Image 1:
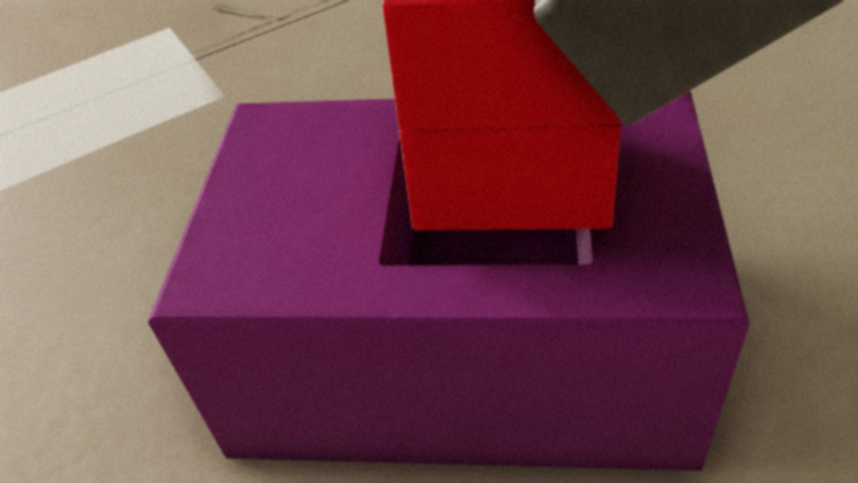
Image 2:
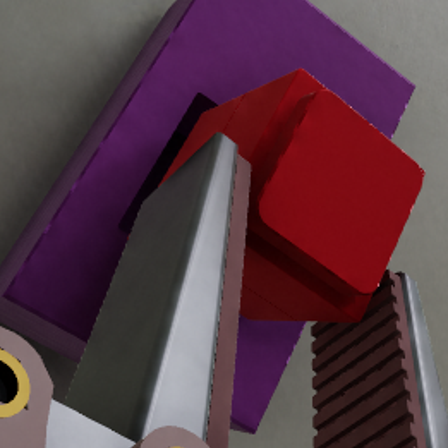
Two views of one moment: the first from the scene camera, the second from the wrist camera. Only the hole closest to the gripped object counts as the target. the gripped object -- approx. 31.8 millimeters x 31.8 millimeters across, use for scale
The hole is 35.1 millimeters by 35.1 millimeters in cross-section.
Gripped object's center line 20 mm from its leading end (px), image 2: [275, 206]
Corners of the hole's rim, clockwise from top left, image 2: [198, 90], [323, 178], [256, 313], [116, 227]
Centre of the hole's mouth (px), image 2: [227, 201]
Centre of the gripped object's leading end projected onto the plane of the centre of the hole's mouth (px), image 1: [512, 190]
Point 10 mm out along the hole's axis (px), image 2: [246, 193]
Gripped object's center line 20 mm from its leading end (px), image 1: [509, 67]
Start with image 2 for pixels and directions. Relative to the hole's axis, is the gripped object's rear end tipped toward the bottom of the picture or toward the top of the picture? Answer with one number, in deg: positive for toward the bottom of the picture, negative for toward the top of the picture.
3.9
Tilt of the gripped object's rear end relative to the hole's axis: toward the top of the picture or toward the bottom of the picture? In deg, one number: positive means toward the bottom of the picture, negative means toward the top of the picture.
3.9
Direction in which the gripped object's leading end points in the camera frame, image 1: [0.09, 0.75, 0.66]
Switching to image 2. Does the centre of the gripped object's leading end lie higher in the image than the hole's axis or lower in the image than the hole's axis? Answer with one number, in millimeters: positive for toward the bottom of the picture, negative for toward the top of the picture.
3.0
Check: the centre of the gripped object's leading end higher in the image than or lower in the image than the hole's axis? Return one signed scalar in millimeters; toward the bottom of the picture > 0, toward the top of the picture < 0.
3.0
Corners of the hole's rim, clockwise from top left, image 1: [399, 132], [580, 127], [592, 264], [378, 265]
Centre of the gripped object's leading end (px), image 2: [226, 216]
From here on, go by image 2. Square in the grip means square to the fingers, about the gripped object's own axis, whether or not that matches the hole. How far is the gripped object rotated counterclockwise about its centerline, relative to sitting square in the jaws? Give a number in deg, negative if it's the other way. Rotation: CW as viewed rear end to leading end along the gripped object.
-0.1
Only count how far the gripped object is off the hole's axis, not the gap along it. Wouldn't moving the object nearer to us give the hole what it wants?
No
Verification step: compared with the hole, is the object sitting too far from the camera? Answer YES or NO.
NO
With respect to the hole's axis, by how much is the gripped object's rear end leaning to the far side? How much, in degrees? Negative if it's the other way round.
3.2
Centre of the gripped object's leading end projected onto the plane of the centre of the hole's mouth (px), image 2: [218, 219]
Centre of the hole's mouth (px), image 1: [486, 191]
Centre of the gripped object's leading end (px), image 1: [512, 170]
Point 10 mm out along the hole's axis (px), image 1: [484, 148]
